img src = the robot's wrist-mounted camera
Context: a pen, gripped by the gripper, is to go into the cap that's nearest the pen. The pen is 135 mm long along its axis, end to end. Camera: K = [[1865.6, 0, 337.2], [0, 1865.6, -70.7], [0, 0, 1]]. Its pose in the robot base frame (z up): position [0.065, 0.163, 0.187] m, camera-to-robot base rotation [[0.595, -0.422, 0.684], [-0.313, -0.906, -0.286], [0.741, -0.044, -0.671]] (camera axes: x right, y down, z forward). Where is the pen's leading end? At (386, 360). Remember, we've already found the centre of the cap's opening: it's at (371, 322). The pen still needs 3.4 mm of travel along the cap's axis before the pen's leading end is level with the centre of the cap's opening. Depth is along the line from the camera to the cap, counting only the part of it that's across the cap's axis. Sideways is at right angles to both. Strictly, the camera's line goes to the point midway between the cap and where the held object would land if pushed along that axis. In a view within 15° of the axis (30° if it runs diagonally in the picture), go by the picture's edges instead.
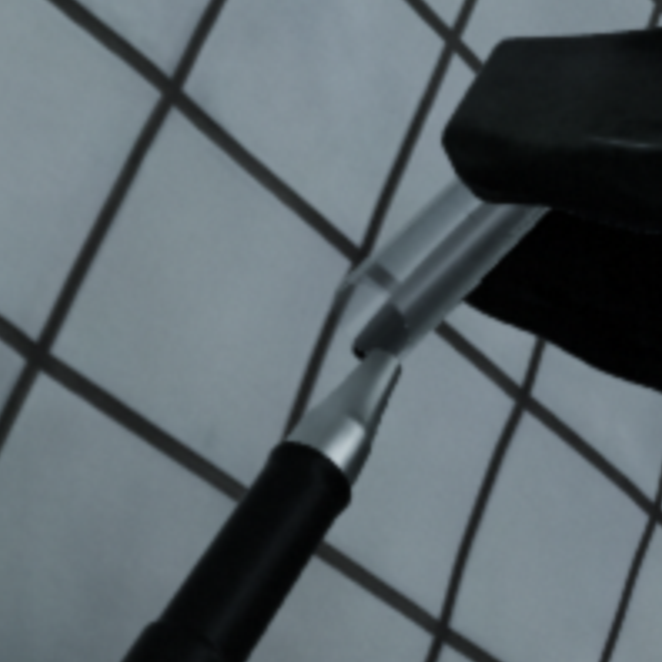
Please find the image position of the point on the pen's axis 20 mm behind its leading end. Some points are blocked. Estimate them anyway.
(286, 512)
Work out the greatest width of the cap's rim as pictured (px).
90 px
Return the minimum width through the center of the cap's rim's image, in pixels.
53 px
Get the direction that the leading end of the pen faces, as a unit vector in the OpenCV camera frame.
[0.47, -0.52, 0.71]
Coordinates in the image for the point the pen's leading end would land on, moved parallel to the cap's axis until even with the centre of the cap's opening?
(406, 340)
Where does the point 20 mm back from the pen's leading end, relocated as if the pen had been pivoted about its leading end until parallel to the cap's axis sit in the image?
(261, 489)
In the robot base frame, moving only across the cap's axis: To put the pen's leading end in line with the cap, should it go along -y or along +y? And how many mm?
+y, 1.7 mm
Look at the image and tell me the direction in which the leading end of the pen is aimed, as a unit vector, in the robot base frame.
[0.99, 0.12, -0.10]
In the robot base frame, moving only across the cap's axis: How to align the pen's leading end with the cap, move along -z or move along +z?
-z
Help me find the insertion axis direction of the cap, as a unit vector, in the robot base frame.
[1.00, 0.01, -0.01]
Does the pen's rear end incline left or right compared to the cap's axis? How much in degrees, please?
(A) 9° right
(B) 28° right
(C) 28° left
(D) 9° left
A
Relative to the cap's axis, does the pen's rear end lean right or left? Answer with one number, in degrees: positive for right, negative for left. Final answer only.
+9
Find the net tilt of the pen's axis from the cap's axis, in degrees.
9°
